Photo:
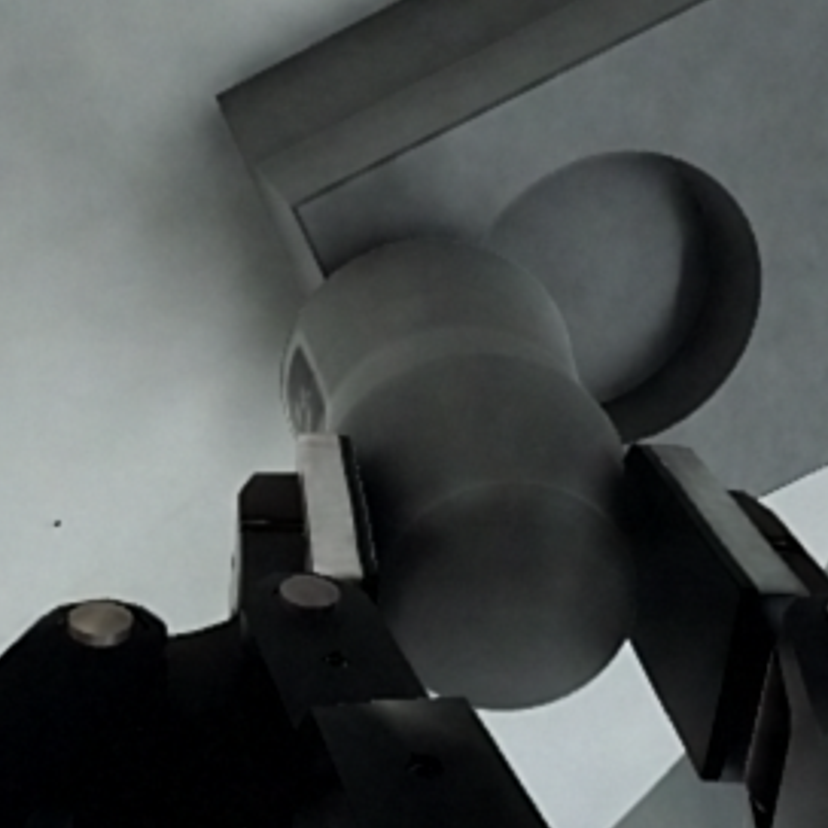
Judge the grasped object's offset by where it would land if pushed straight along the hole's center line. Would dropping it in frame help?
No
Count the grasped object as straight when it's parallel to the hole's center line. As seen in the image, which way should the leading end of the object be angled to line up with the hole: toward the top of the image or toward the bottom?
bottom
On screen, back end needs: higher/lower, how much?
Higher, 2°
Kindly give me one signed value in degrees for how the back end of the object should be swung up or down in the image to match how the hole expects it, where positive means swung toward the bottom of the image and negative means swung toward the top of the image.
-2°
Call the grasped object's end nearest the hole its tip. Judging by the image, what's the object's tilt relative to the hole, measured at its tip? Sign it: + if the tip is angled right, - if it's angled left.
7°
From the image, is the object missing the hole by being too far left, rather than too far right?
Yes
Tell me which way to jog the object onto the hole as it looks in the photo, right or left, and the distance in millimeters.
Right, 30.7 millimeters
